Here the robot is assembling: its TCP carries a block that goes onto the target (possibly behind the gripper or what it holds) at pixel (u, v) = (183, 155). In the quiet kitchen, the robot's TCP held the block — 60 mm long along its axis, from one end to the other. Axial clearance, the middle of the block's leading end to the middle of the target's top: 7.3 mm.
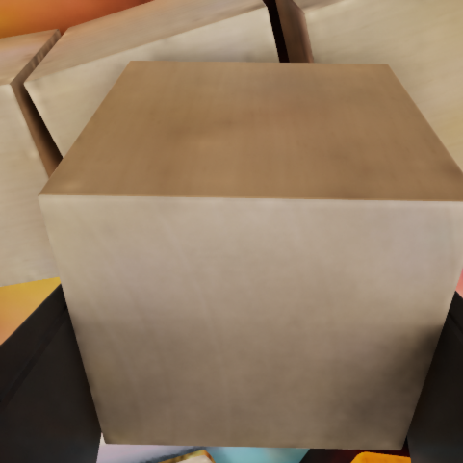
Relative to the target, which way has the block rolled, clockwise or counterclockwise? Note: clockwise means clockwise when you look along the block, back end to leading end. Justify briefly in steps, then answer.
Across its leading end, its midline runs from [143, 172] to [369, 175]
Matched to the target, that would run from [150, 198] to [370, 147]
So it's rolled about 16° clockwise
Answer: clockwise
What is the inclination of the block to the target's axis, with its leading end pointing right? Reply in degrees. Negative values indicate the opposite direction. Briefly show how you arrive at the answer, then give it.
Leading end at [256, 174]
50 mm back along its center line: [255, 308]
If it were straight, that would be at [289, 304]
The difference has a component of 33.5 px left
At about 5.63 px/mm, that's 33.5 / 5.63 = 6.0 mm
Its back end leans asin(6.0 / 50) = 7° that way, so its leading end points right
Answer: 7
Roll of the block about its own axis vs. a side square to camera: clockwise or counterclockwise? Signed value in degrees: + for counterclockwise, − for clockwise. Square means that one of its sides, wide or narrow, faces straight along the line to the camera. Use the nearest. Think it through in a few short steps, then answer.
Across its leading end, its midline runs from [143, 172] to [369, 175]
Square to the camera, that would run from [143, 173] to [370, 174]
So it's rolled about 1° clockwise
Answer: -1
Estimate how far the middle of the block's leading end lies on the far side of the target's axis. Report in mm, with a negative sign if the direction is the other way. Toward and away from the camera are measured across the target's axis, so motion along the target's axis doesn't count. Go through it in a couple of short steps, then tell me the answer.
Leading end at [256, 174], target at [183, 155]
Gap along the axis ≈ 7.3 mm
Pushed straight on, it lands at [253, 161]
Its miss has a component of 14.9 px to the far side
Scale that way ≈ 3.45 px/mm
Offset = 14.9 / 3.45 = 4.3 mm
Answer: 4.3
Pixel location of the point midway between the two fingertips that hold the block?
[251, 250]
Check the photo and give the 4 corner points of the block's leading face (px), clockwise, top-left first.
[129, 59], [389, 63], [354, 262], [154, 259]
